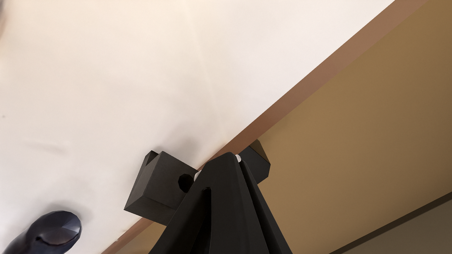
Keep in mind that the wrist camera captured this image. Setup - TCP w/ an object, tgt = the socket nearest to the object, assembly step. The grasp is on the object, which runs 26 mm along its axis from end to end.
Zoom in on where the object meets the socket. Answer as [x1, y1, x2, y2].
[150, 150, 250, 250]
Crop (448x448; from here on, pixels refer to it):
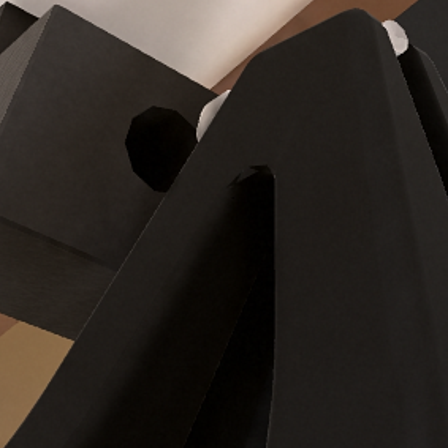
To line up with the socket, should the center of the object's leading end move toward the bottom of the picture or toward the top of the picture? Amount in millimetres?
up, 1.6 mm
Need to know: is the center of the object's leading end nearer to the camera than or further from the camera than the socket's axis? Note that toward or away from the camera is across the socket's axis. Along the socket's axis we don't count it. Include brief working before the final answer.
Leading end at (211, 137), socket at (166, 149)
Gap along the axis ≈ 16.1 mm
Pushed straight in, it lands at (128, 189)
Its miss has a component of 53.1 px nearer to the camera
Scale that way ≈ 7.19 px/mm
Offset = 53.1 / 7.19 = 7.4 mm
Answer: nearer
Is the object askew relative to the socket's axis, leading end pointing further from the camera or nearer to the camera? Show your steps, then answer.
If it were straight, the object would be seen about 42° from end-on
It's seen about 40° from end-on
Its back end leans 42 - 40 = 2° nearer to the camera, so its leading end points further from the camera
Answer: further
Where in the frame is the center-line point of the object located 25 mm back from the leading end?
(379, 40)
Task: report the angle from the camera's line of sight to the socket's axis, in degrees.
39°
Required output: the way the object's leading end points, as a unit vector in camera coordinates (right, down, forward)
[-0.67, 0.50, 0.55]
